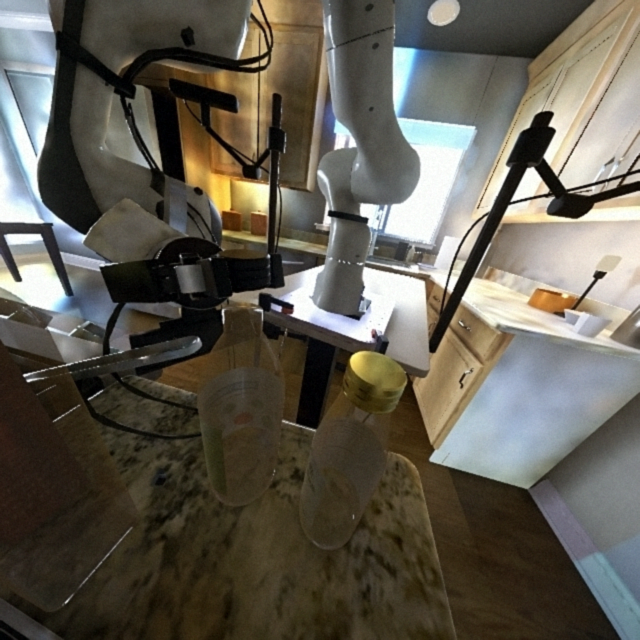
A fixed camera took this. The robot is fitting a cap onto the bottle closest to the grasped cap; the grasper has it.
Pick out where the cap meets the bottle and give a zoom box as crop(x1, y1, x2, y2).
crop(190, 240, 290, 340)
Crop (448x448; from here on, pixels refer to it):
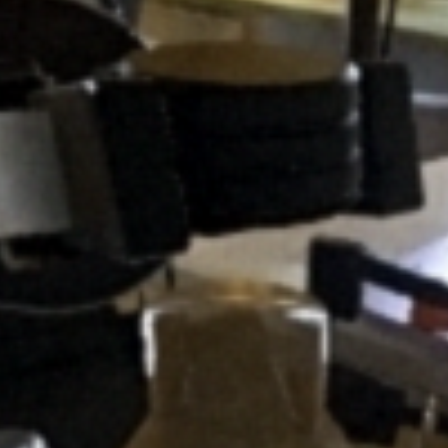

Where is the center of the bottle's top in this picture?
(239, 312)

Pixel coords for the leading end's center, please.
(252, 194)

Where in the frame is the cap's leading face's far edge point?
(251, 163)

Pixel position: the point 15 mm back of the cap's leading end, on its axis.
(243, 85)

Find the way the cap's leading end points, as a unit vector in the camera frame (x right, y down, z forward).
[-0.09, 0.88, 0.46]

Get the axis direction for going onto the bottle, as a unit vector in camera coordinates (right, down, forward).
[-0.16, 0.89, 0.44]

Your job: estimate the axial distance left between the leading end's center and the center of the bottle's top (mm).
17.9 mm

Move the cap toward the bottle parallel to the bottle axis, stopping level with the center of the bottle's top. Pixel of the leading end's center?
(252, 310)

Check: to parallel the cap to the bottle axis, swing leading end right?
No

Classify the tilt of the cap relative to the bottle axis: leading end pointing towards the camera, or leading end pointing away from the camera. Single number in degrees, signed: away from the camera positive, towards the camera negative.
0
